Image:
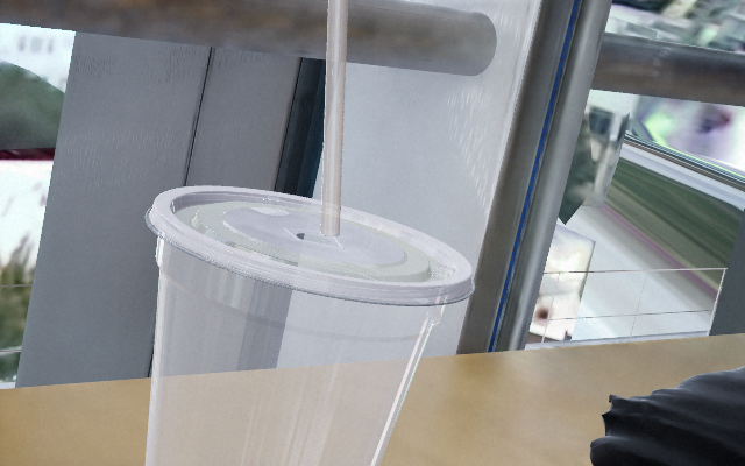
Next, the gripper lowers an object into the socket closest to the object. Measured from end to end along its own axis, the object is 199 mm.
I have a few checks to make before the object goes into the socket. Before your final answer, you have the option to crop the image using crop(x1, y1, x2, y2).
crop(260, 140, 420, 300)
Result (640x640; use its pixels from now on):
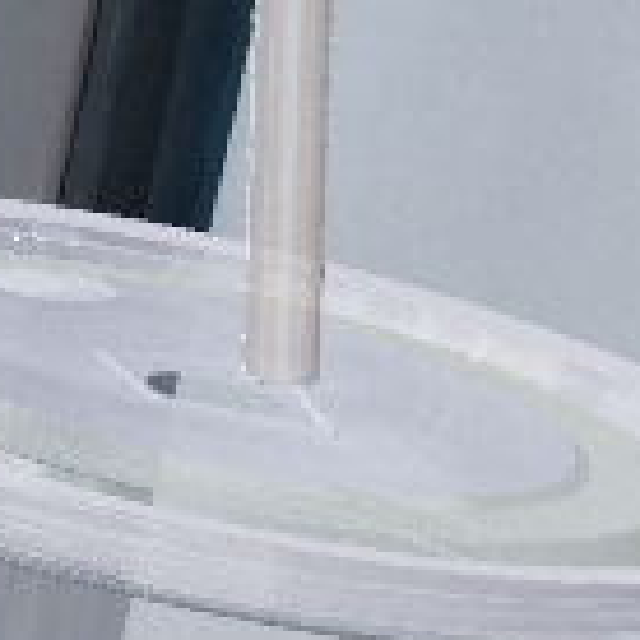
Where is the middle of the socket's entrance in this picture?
[236, 388]
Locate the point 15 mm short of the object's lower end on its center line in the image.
[287, 180]
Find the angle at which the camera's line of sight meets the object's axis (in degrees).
84
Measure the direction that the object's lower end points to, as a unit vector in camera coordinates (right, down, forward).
[-0.04, 0.99, 0.10]
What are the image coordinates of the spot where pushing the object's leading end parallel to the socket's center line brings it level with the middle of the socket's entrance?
[273, 414]
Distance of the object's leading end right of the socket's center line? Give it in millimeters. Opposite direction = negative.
3.1
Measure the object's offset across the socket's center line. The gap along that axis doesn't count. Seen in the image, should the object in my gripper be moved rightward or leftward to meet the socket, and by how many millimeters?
Leftward, 3.1 mm
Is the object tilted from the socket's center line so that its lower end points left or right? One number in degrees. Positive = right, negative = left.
10
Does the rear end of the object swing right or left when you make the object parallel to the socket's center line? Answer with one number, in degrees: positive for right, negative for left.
10
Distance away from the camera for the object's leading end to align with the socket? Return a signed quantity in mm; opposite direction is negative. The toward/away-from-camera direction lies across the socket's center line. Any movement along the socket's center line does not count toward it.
5.8
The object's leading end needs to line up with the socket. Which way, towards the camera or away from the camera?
Away
